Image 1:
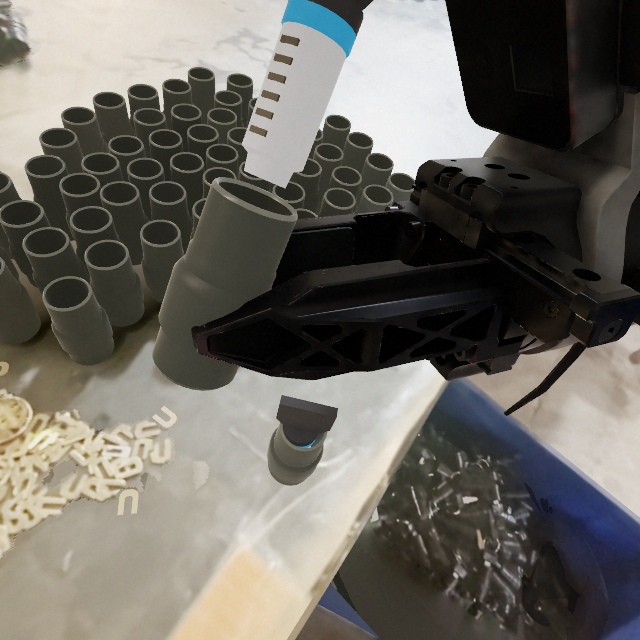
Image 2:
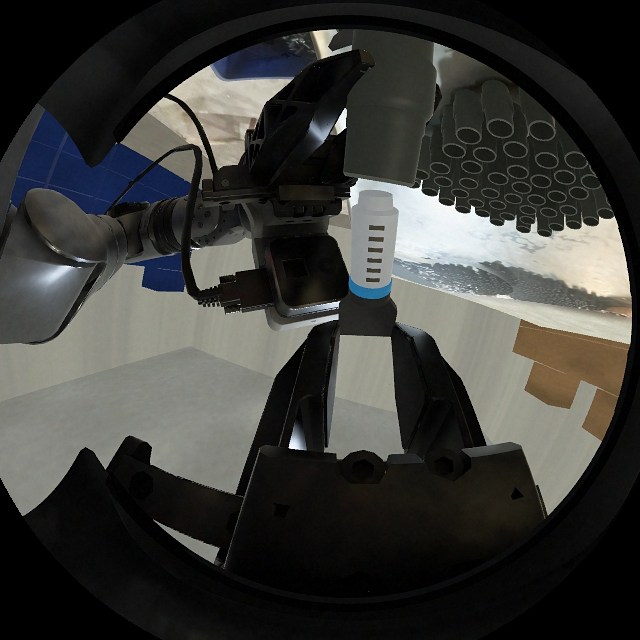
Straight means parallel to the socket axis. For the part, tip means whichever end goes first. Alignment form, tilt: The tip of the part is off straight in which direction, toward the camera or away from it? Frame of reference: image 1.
The tip is off straight by 9° toward the camera.

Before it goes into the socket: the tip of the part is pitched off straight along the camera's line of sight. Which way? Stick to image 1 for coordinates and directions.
Toward the lens
